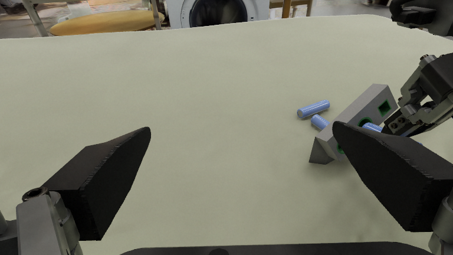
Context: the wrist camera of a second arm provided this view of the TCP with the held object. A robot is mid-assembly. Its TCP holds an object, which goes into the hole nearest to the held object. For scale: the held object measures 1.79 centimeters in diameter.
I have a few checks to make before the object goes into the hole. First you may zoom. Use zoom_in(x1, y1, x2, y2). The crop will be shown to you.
zoom_in(310, 80, 410, 180)
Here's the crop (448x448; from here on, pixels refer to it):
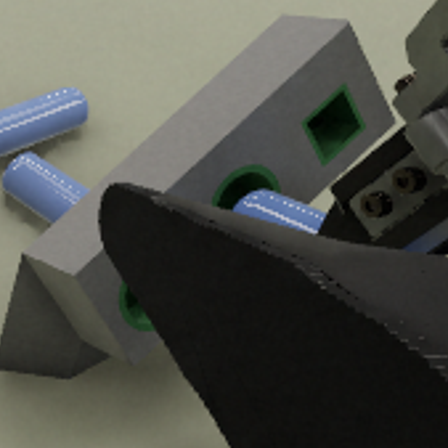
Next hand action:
Swing the object's rear end 6° up in the image, pivoting on its leading end. Move the object 0.26 cm up in the image and 0.36 cm away from the camera. Then guide it straight in.
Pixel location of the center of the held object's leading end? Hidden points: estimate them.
(252,219)
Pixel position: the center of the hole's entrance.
(245,207)
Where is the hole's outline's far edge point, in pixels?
(271,215)
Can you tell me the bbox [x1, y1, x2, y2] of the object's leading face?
[223, 188, 280, 249]
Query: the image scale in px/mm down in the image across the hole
3.6
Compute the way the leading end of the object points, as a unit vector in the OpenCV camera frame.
[-0.23, -0.34, 0.91]
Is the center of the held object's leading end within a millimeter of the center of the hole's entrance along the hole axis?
No
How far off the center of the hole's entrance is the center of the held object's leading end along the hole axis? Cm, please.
0.68 cm
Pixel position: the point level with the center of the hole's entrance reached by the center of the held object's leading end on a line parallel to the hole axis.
(232,213)
